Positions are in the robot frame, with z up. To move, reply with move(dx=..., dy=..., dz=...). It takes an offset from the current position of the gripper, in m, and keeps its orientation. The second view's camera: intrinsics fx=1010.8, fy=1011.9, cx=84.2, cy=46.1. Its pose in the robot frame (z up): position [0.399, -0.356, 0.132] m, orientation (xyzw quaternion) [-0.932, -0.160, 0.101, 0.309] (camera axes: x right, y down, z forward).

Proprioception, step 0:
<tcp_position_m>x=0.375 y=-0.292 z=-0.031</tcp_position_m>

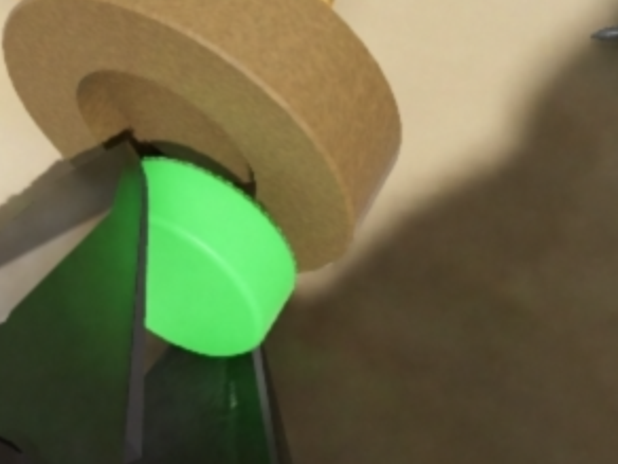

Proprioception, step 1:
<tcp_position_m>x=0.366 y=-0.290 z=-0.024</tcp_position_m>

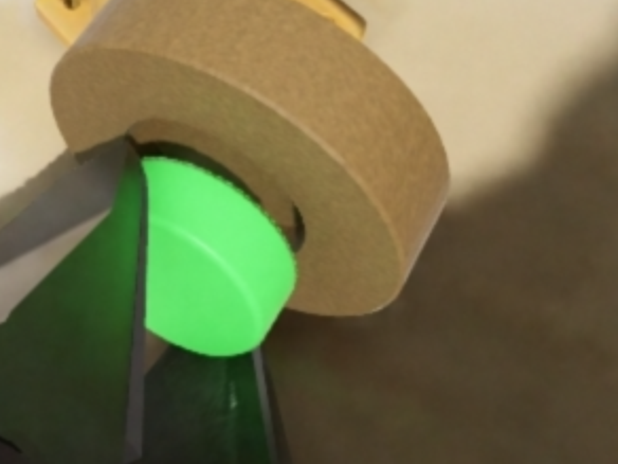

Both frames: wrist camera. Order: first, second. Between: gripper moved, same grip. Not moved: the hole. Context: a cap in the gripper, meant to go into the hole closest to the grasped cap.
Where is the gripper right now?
x=0.366 y=-0.290 z=-0.024
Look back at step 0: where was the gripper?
x=0.375 y=-0.292 z=-0.031
